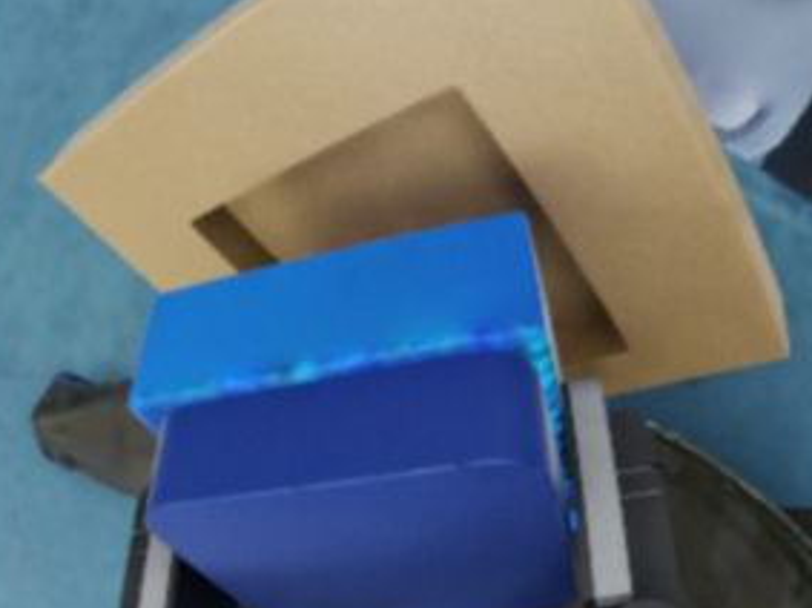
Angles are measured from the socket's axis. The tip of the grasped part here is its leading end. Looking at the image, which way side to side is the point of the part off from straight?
Left
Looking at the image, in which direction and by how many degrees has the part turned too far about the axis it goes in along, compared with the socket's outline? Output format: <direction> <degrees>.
clockwise 19
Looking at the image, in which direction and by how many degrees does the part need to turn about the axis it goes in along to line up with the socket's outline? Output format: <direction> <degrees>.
counterclockwise 19
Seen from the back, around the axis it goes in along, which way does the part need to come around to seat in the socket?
Counterclockwise
